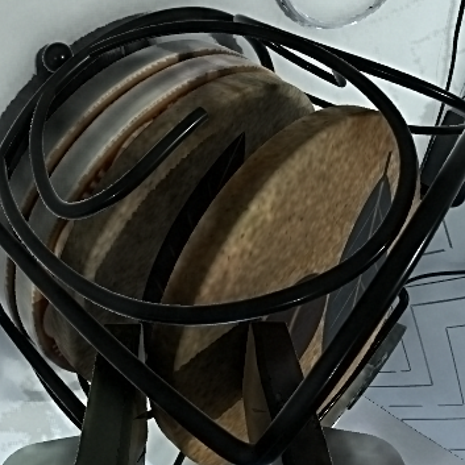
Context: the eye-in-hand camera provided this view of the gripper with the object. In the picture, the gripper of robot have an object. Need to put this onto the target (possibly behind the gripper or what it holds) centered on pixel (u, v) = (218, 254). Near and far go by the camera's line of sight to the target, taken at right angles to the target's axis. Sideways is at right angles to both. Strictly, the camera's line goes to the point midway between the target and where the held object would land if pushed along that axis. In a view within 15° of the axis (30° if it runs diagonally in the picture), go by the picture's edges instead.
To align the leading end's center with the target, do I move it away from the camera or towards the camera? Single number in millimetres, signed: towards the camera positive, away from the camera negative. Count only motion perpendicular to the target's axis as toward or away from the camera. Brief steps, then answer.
Leading end at [304, 295], target at [218, 254]
Gap along the axis ≈ 26.1 mm
Pushed straight on, it lands at [228, 241]
Its miss has a component of 0.7 px away from the camera
Scale that way ≈ 1.4 px/mm
Offset = 0.7 / 1.4 = 0.5 mm
=> 0.5
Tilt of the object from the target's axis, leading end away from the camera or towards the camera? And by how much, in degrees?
16 deg away
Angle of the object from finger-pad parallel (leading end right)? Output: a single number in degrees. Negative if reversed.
-38
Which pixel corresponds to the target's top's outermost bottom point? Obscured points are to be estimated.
[114, 390]
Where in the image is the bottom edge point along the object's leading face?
[201, 450]
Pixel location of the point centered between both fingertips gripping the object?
[195, 359]
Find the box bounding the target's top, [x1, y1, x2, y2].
[71, 83, 319, 389]
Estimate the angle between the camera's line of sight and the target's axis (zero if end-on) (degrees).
67
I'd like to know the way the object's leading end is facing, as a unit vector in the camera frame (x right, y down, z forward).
[-0.68, -0.27, 0.68]
